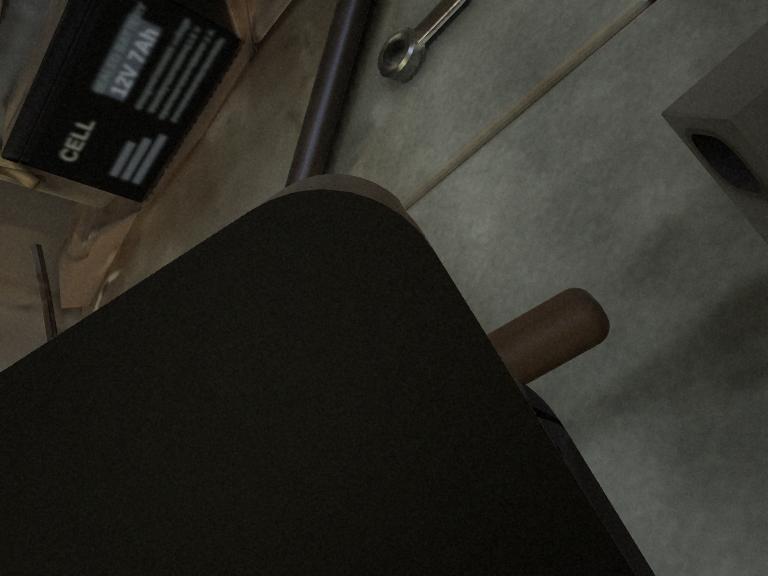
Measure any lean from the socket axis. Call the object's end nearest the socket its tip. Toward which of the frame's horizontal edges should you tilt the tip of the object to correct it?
Toward the top edge
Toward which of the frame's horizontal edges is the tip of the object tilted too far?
Toward the bottom edge
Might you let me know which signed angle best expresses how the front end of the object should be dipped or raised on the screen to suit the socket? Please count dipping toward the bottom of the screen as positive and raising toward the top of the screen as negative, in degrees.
-10°
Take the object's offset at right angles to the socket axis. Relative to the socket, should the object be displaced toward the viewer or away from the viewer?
Toward the viewer
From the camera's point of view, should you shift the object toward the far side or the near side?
The near side
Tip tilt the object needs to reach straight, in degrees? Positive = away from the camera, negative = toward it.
-5°
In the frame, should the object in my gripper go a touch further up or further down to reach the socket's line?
up
